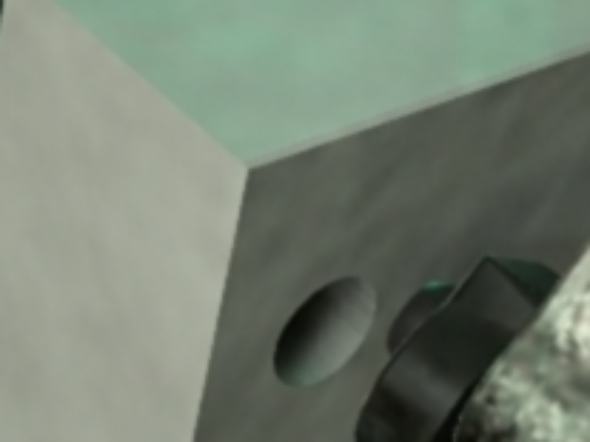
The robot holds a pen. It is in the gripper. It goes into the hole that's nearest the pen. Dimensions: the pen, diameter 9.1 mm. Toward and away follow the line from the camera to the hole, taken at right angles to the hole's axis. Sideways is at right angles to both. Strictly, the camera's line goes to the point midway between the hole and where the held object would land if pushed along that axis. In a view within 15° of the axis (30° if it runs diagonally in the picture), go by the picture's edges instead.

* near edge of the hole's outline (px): [297, 308]
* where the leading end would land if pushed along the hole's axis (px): [374, 284]
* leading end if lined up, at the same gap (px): [364, 366]
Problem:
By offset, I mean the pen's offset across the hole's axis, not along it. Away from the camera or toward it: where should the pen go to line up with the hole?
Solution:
Toward it
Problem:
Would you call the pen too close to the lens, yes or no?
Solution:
No
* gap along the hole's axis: 5 mm
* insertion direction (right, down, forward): [-0.64, -0.53, 0.56]
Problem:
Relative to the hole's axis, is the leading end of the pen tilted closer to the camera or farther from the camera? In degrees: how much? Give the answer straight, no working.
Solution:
12° closer
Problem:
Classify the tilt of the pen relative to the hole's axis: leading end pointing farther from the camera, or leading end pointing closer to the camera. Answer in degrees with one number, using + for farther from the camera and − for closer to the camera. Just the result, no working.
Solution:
-12
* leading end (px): [413, 317]
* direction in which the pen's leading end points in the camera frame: [-0.76, -0.54, 0.37]
